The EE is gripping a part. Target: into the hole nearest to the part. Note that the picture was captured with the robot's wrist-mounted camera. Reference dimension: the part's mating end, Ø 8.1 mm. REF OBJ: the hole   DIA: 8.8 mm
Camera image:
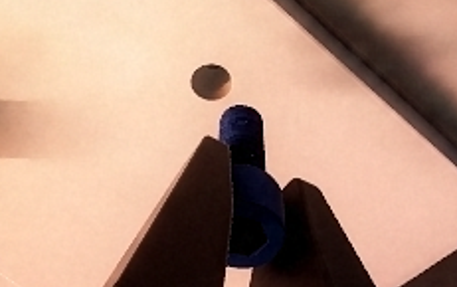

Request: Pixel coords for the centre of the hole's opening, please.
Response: (211, 82)
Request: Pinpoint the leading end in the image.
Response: (241, 121)
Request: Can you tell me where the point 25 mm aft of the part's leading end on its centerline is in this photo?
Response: (241, 218)
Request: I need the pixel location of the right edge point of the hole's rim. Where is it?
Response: (232, 83)
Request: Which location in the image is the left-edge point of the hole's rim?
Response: (191, 82)
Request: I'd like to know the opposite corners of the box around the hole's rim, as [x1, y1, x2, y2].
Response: [191, 64, 232, 100]
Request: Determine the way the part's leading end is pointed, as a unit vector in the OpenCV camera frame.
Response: [0.06, -0.36, 0.93]
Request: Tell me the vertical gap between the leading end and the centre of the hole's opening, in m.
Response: 0.018 m
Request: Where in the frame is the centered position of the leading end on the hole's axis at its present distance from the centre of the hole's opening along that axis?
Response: (207, 130)
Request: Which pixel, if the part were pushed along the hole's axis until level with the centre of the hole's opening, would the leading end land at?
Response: (240, 74)
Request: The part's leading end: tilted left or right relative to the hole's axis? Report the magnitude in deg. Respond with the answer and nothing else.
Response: right, 1 degree
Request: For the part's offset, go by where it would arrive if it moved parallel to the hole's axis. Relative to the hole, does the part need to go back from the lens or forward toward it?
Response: Back from the lens, 2 mm.
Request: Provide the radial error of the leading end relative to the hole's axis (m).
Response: 0.007 m
